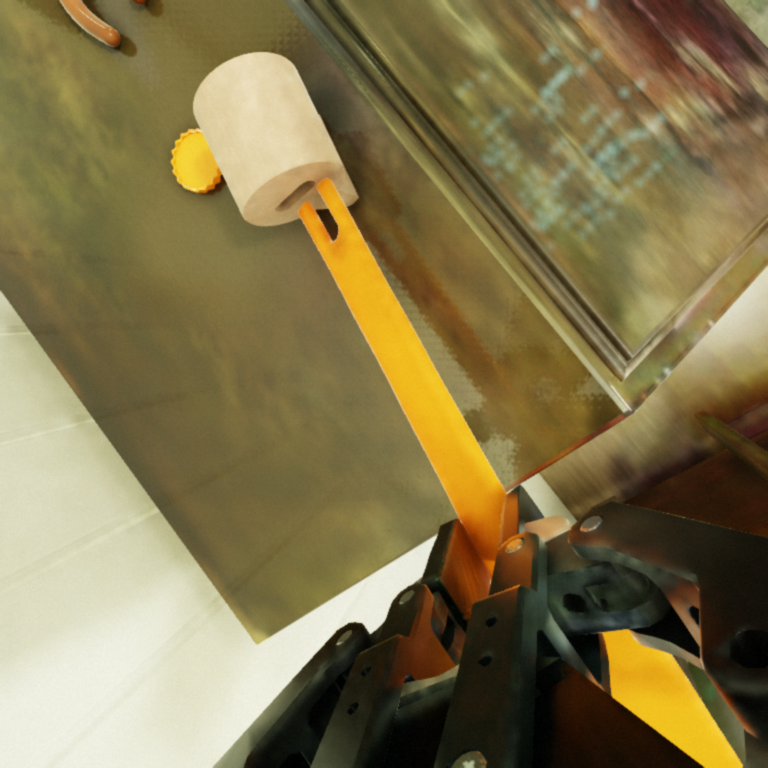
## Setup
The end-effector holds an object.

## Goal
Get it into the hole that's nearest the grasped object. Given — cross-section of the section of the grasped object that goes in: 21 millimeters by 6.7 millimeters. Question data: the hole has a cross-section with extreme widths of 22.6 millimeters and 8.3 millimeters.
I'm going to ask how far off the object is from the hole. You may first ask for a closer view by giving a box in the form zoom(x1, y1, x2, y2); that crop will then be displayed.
zoom(170, 110, 400, 340)
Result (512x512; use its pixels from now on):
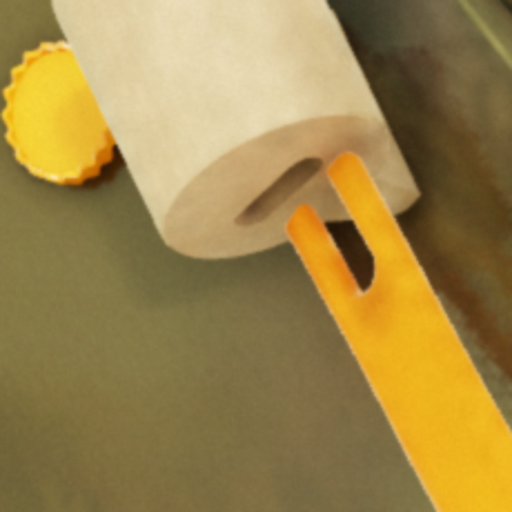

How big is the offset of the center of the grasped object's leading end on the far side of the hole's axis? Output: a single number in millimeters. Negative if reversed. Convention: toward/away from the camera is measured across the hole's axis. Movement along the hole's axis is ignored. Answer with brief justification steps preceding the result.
Leading end at (319, 188), hole at (278, 192)
Gap along the axis ≈ 3.5 mm
Pushed straight in, it lands at (311, 172)
Its miss has a component of 4.4 px towards the camera
Scale that way ≈ 2.31 px/mm
Offset = 4.4 / 2.31 = 1.9 mm
Final answer: -1.9

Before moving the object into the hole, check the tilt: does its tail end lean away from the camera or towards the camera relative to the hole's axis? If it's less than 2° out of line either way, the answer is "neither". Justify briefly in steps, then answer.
If it were straight, the object would be seen about 67° from end-on
It's seen about 52° from end-on
Its tail end leans 67 - 52 = 15° towards the camera, so its leading end points away from the camera
Final answer: towards

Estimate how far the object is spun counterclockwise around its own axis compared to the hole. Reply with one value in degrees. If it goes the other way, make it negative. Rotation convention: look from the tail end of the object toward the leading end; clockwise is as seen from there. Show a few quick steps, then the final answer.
Across its leading end, its midline runs from (288, 227) to (351, 147)
Matched to the hole, that would run from (288, 227) to (351, 147)
So it's rolled about 0°
Final answer: 0

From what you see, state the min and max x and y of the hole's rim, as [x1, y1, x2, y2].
[234, 157, 322, 225]

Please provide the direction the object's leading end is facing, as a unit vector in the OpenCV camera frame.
[-0.45, -0.85, 0.25]

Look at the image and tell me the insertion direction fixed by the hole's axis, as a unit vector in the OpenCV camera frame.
[-0.43, -0.90, -0.01]

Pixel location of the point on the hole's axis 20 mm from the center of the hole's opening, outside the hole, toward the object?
(324, 287)
